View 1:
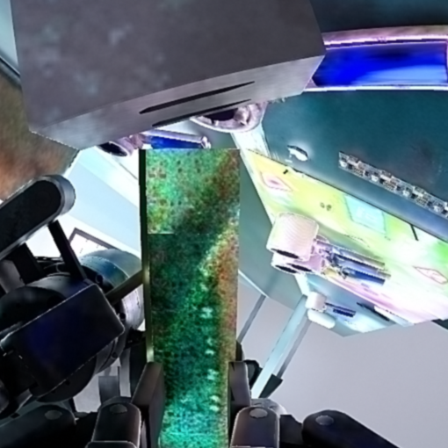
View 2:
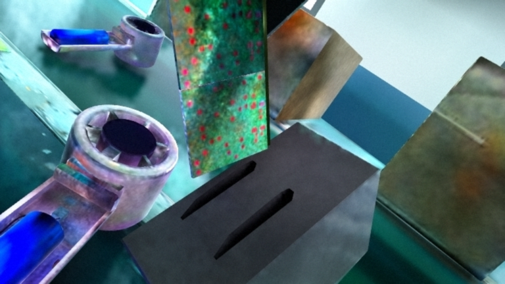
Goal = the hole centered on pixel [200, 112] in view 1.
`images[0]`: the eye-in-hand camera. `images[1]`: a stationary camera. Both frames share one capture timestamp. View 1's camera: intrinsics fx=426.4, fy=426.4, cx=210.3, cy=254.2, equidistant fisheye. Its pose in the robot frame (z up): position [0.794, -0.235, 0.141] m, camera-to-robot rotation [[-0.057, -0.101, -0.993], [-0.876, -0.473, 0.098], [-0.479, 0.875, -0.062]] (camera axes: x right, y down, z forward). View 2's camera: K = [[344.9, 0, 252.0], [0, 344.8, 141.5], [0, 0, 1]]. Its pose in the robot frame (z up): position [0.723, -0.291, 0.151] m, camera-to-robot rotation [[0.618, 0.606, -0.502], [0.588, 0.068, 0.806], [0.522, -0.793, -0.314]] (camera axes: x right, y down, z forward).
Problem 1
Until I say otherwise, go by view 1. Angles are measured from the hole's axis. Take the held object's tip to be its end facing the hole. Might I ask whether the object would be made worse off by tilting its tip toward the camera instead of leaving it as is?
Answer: Yes

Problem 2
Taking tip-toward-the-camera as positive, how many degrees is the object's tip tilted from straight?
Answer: 11 degrees

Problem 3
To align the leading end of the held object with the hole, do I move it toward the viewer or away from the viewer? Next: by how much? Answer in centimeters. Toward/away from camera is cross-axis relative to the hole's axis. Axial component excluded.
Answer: 0.26 cm away

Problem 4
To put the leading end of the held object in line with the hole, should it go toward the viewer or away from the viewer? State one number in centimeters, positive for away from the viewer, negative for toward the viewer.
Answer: 0.26

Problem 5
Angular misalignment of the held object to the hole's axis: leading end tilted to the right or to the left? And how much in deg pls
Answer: 14° right

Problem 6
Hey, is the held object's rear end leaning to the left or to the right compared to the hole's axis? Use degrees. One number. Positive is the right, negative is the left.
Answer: -14

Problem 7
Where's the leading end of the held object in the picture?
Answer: (188, 148)

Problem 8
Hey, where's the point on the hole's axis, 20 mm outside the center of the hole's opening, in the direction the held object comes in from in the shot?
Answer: (215, 169)

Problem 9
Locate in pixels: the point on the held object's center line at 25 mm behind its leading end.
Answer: (189, 222)

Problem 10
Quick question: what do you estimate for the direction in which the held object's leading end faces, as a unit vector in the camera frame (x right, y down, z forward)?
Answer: [0.00, -0.96, -0.28]

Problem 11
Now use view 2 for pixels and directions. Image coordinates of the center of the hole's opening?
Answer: (219, 187)

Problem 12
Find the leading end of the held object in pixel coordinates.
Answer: (233, 159)

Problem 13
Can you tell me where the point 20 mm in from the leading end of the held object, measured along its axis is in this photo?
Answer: (228, 103)

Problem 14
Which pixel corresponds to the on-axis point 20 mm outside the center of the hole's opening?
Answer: (207, 147)

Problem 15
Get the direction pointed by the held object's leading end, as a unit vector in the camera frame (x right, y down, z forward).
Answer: [0.05, 0.91, 0.41]

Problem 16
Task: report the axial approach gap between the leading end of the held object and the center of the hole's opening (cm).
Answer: 1.14

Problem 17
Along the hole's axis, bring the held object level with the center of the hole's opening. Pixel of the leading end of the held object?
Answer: (238, 181)

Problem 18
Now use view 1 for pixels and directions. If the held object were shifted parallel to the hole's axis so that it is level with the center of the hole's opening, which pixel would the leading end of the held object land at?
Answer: (180, 115)

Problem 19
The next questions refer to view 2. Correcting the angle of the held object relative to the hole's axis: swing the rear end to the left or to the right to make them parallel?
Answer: Left

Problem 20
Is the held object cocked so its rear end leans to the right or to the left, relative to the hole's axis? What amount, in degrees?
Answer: 9° right
